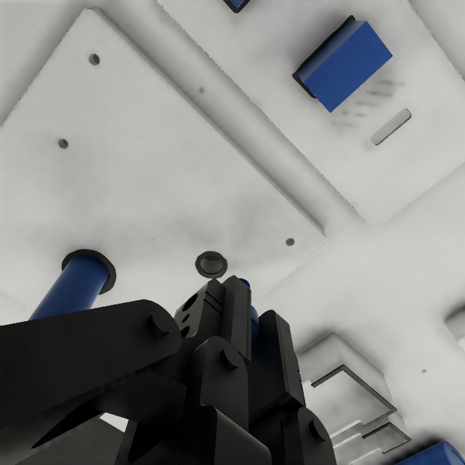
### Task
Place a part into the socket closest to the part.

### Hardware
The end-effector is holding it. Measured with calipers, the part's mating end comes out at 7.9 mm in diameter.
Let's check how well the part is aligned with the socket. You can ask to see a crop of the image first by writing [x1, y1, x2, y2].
[170, 200, 310, 340]
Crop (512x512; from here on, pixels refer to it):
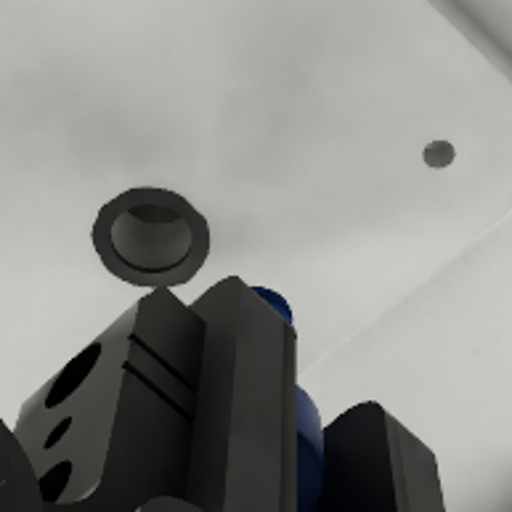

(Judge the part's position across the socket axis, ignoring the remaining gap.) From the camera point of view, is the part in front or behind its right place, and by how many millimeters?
Behind, 1.6 mm

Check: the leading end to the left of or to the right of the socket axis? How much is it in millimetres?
right, 11.3 mm

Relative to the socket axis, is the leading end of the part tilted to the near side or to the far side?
far side

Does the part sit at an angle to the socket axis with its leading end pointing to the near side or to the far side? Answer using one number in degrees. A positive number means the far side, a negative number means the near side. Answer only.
7
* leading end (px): (254, 317)
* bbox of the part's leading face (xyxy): [215, 282, 292, 351]
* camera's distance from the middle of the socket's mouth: 15.9 cm
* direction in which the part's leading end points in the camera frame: [0.02, -0.37, 0.93]
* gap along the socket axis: 10.6 mm
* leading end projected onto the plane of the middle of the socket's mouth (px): (254, 259)
